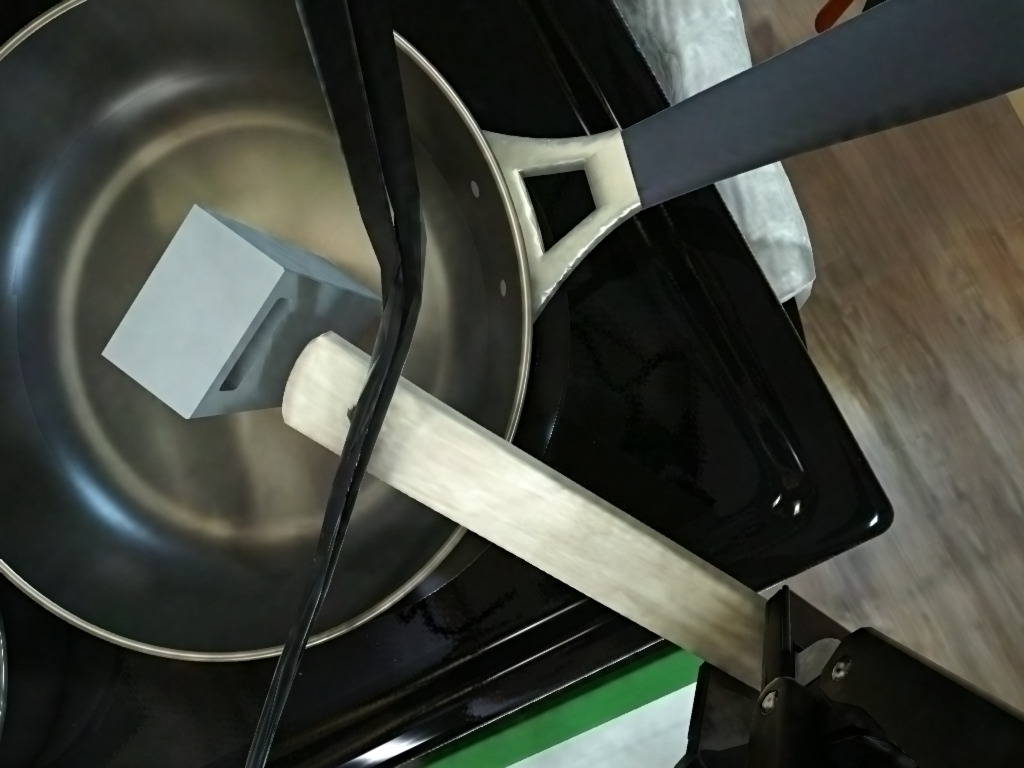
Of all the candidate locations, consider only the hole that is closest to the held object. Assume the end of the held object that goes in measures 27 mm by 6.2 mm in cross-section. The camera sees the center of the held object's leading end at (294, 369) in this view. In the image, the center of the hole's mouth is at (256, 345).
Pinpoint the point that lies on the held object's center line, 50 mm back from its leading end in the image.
(467, 472)

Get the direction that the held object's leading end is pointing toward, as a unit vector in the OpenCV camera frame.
[-0.86, -0.51, -0.01]

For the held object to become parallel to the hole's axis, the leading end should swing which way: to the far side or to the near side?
Far side

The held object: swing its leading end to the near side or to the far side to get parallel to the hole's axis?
Far side

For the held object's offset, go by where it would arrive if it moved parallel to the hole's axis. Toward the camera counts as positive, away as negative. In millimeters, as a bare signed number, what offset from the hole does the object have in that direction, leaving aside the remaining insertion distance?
4.1

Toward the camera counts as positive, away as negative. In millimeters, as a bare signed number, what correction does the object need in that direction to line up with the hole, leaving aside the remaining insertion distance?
-4.1

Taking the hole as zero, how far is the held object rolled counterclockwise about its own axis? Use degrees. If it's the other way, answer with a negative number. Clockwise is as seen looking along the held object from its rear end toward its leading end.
17

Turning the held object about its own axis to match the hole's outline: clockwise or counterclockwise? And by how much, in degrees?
Clockwise, 17°

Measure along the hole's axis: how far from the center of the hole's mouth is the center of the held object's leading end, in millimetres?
13.6 mm

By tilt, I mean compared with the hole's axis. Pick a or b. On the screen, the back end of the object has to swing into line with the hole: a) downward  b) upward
a

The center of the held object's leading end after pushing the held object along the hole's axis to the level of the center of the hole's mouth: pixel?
(252, 338)
